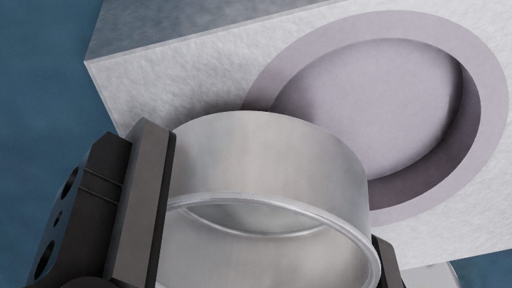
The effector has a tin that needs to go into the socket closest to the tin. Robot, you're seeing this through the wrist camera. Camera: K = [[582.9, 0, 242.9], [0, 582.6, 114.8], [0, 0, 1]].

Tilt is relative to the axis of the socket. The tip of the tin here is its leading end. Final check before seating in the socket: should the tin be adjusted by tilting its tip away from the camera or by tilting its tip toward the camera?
It should be adjusted by tilting its tip 11° away from the camera.
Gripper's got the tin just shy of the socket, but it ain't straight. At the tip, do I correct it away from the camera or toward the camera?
Away
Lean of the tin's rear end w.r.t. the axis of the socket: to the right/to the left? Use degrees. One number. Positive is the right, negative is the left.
-12
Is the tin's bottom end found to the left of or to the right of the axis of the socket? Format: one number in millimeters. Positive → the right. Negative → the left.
-26.9
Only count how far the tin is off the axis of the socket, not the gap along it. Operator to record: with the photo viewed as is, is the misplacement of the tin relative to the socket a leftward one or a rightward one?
Leftward
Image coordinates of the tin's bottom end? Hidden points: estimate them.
[258, 179]
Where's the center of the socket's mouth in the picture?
[371, 134]
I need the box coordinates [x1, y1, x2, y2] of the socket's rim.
[262, 37, 480, 211]
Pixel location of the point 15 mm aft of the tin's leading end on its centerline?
[251, 240]
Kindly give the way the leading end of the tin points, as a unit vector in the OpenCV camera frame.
[0.11, -0.75, 0.65]
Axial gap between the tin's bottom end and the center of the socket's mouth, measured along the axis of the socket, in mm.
8.8 mm
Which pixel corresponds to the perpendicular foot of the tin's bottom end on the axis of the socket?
[380, 159]
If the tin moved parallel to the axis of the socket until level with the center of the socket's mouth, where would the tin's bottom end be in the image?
[255, 153]
